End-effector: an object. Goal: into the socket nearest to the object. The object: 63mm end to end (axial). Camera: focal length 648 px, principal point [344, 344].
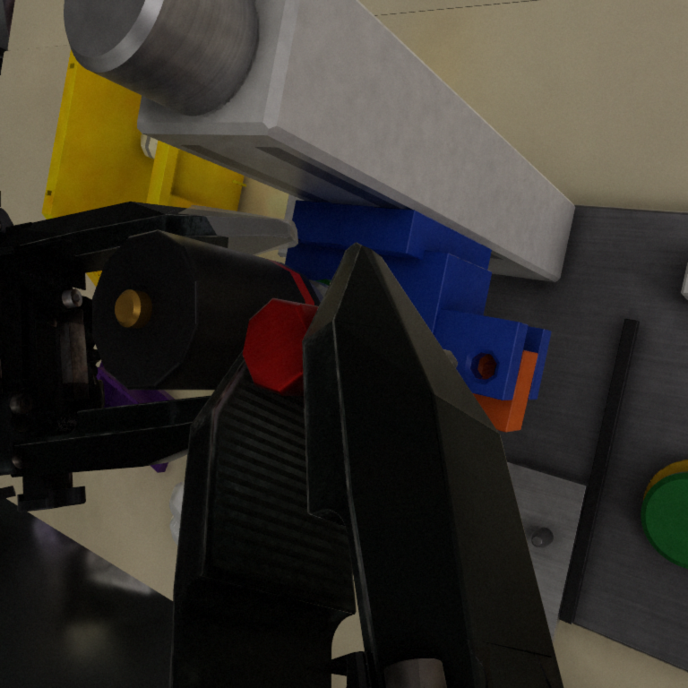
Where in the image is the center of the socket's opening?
[481, 366]
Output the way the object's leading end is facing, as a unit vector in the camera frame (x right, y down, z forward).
[0.60, 0.07, 0.80]
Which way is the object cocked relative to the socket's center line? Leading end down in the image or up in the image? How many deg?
0 degrees
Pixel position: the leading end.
[453, 363]
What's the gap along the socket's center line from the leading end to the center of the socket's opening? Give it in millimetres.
29 mm
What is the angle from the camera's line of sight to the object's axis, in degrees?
27
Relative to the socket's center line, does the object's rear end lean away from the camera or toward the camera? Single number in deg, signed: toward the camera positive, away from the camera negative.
-3
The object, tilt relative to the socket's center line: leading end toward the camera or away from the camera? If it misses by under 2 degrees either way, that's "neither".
Toward
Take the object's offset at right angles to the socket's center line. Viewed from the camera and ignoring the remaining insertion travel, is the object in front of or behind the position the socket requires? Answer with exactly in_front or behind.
in_front
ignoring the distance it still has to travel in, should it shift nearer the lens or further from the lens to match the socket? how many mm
further from the lens, 4 mm
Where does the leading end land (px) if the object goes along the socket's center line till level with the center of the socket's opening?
[496, 367]
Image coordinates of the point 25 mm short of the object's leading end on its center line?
[397, 358]
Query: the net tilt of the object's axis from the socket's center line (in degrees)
3
